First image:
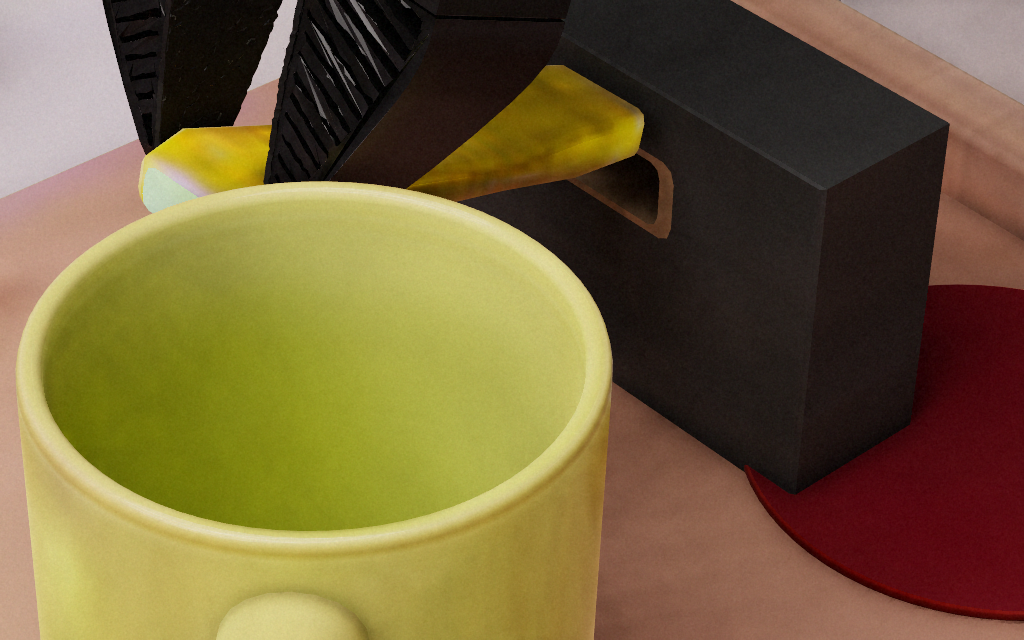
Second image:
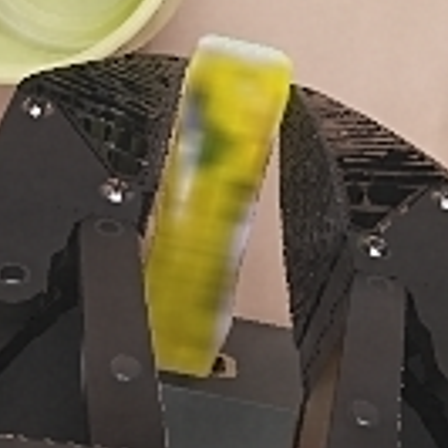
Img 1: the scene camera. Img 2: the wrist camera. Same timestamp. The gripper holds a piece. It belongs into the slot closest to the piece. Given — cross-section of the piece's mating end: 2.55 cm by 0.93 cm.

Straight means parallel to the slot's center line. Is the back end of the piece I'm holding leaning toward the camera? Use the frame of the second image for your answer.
Yes.

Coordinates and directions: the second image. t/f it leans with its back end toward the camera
true

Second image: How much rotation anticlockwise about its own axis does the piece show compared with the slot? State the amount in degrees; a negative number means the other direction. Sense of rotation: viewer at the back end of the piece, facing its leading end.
0.7

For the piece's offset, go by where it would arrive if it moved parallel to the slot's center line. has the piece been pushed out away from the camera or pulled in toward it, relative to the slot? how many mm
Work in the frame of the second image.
pulled in toward the camera, 14.0 mm

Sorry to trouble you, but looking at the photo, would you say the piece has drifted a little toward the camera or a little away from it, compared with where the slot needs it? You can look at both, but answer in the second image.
toward
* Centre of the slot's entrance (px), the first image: (600,162)
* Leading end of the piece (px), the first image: (599,108)
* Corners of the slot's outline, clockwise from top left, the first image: (544,96), (660,168), (656,229), (542,157)
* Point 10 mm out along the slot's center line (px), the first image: (557,183)
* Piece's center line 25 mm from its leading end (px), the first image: (496,128)
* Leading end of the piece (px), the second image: (170,363)
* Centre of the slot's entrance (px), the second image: (178,356)
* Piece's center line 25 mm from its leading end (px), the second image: (187,291)
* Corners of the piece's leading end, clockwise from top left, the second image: (133,346), (209,360), (209,380), (129,366)
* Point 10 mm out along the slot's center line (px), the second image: (185,325)
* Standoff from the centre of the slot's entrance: 0.34 cm
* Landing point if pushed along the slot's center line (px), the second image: (168,374)
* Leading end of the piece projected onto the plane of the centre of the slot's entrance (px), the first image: (613,101)
